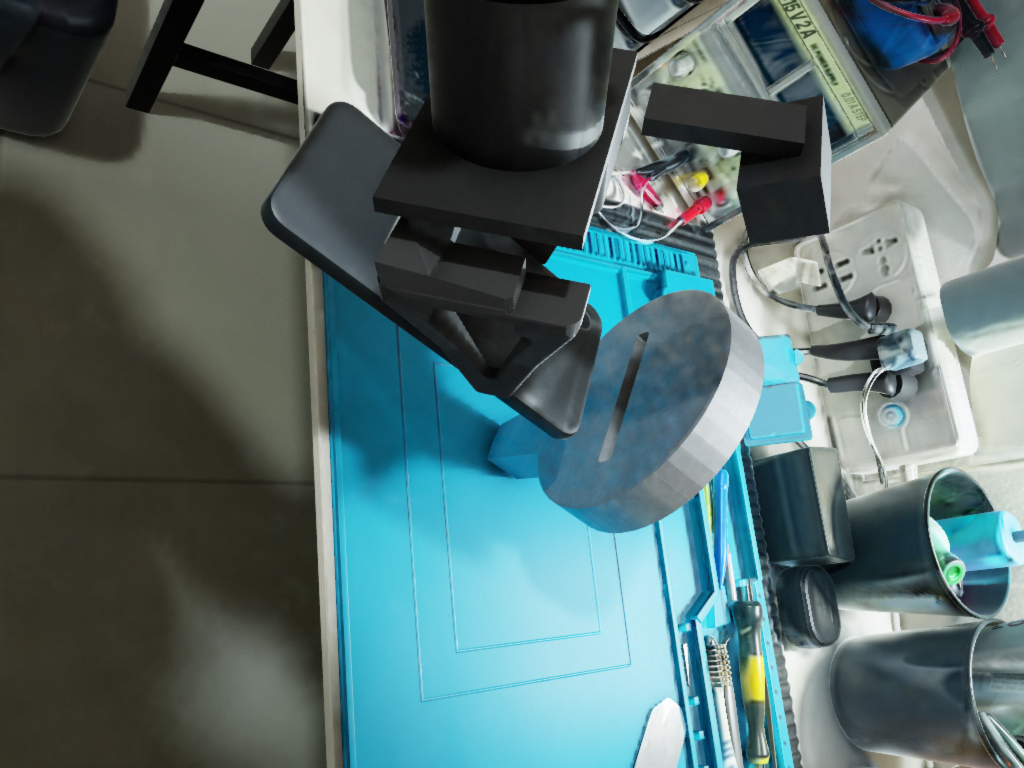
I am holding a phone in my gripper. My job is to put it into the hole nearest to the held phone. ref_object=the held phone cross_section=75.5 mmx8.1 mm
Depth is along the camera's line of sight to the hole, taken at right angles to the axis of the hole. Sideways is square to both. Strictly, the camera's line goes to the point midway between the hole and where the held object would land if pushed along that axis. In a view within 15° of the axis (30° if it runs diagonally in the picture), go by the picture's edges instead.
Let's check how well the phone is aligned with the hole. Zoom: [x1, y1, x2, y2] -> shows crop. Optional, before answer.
[130, 0, 760, 630]
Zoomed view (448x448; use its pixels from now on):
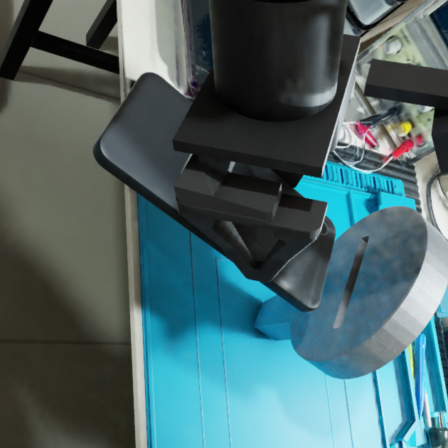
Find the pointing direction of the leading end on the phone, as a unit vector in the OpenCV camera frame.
[0.73, 0.55, 0.41]
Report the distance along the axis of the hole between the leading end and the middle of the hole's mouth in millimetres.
25 mm
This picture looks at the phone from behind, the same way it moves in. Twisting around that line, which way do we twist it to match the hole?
Clockwise.
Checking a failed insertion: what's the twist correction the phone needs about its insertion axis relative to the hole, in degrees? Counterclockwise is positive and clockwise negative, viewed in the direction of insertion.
-7°
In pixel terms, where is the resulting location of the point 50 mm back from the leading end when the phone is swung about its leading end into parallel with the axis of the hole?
(267, 224)
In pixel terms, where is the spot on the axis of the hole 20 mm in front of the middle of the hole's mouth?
(331, 263)
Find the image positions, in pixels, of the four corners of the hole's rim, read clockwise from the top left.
(360, 238), (369, 234), (341, 326), (332, 329)
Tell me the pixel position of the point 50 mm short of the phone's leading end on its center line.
(267, 224)
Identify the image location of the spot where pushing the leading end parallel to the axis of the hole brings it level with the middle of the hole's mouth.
(351, 290)
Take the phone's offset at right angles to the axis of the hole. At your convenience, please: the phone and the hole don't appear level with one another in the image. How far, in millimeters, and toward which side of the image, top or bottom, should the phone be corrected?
Toward the top, 5 mm
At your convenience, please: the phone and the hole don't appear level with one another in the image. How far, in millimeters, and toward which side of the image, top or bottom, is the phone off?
Toward the bottom, 5 mm
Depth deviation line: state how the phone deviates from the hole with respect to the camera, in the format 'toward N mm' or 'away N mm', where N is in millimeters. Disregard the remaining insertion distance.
toward 9 mm
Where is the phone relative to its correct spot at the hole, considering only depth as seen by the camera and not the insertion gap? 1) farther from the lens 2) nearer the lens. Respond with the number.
2
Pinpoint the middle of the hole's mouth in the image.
(351, 280)
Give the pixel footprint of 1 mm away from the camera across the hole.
0.7
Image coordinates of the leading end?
(325, 269)
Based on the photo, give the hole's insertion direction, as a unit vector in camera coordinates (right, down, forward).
[0.74, 0.55, 0.39]
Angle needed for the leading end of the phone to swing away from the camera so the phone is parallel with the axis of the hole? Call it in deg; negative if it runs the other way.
-1
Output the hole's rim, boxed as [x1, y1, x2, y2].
[332, 234, 369, 329]
